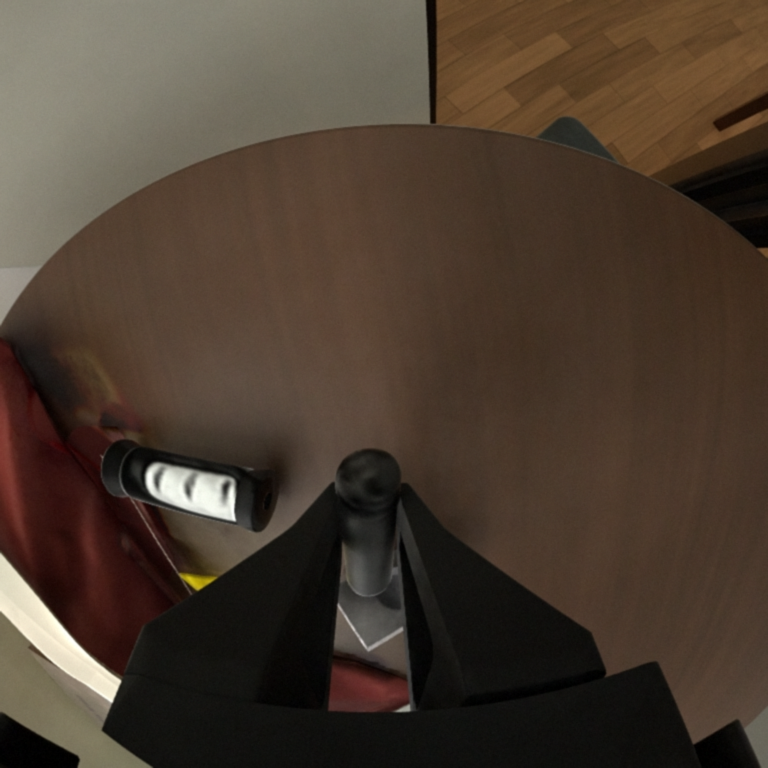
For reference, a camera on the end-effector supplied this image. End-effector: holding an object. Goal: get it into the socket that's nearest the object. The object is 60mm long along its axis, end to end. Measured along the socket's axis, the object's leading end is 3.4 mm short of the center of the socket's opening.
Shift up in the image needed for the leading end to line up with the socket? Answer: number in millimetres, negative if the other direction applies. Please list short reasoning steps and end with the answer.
Leading end at [368, 581], socket at [398, 587]
Gap along the axis ≈ 3.4 mm
Pushed straight in, it lands at [369, 583]
Its miss has a component of 4.5 px up in the image
Scale that way ≈ 2.51 px/mm
Offset = 4.5 / 2.51 = 1.8 mm
Answer: -1.8
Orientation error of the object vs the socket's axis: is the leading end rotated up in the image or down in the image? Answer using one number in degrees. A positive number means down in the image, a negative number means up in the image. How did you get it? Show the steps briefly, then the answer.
Leading end at [368, 581]
50 mm back along its center line: [366, 491]
If it were straight, that would be at [364, 534]
The difference has a component of 44.8 px up in the image
At about 3.45 px/mm, that's 44.8 / 3.45 = 13.0 mm
Its rear end leans asin(13.0 / 50) = 15° that way, so its leading end points down in the image
Answer: 15
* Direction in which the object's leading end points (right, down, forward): [-0.02, 0.85, 0.52]
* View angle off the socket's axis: 13 degrees
